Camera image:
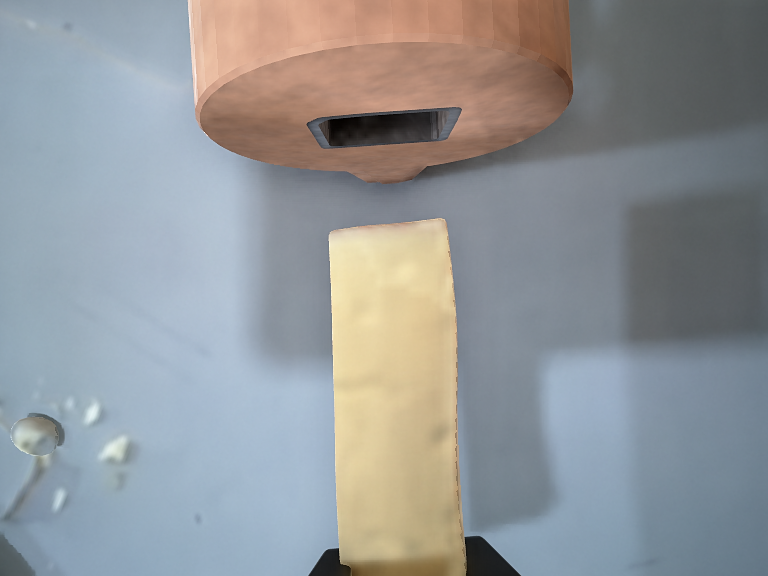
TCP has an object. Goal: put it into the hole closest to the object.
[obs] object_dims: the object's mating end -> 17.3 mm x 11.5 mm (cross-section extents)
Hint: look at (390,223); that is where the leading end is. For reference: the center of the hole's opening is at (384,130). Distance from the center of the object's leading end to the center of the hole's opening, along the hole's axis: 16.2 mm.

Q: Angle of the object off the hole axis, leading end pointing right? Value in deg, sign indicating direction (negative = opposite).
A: -1

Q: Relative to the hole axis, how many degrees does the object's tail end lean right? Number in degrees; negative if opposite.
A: 1

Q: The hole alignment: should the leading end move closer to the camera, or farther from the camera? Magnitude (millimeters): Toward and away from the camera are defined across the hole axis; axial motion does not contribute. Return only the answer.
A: 10.1 mm farther

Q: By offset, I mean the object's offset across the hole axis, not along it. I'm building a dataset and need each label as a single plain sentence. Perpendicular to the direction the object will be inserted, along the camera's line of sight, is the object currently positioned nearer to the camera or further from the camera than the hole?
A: It is positioned nearer to the camera.

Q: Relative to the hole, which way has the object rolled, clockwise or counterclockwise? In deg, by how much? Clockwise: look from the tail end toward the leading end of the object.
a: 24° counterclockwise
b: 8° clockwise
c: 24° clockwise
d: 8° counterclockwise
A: d

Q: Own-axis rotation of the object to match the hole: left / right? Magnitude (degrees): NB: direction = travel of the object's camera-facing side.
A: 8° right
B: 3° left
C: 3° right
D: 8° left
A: A

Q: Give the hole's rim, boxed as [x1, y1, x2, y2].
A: [318, 111, 448, 146]

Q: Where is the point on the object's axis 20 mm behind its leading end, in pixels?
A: (400,365)

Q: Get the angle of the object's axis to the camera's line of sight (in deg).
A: 83

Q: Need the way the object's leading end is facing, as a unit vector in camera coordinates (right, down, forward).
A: [-0.07, -1.00, -0.01]

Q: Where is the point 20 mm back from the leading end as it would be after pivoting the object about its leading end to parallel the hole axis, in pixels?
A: (399,365)

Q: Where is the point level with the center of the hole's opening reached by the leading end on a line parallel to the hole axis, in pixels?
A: (383,106)
